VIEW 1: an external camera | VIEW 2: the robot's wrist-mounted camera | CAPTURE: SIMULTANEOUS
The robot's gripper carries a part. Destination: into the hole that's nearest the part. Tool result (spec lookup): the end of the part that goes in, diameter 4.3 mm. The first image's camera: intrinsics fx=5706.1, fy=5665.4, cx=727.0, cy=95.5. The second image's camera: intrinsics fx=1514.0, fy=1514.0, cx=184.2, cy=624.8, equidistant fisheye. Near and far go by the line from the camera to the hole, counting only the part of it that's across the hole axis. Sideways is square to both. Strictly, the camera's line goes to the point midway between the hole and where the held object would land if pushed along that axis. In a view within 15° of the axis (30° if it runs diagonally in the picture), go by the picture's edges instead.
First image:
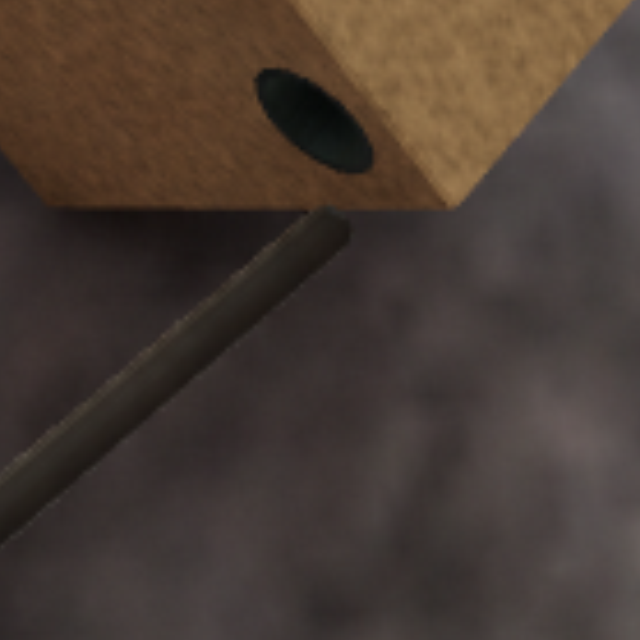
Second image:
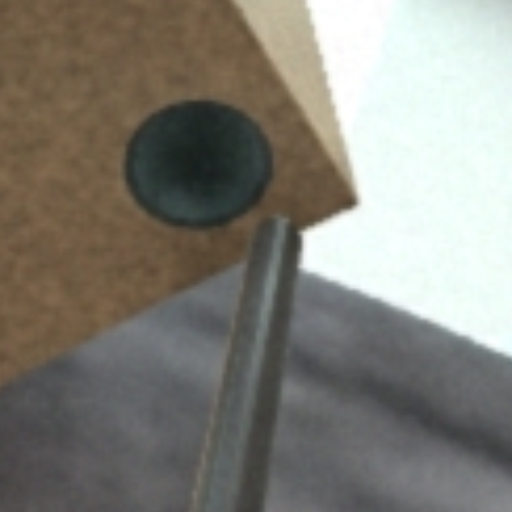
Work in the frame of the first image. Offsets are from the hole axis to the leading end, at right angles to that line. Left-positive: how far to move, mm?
6.5 mm

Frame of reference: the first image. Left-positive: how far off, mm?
-6.5 mm

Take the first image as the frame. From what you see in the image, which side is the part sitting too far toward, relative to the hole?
The right

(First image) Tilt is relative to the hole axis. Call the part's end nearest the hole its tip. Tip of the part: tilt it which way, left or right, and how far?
8° to the left

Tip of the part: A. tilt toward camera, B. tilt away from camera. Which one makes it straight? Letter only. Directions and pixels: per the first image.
B

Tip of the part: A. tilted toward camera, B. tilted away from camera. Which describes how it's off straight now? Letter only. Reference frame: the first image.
A

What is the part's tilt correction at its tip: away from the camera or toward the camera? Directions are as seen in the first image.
The tip needs 6° away from the camera.
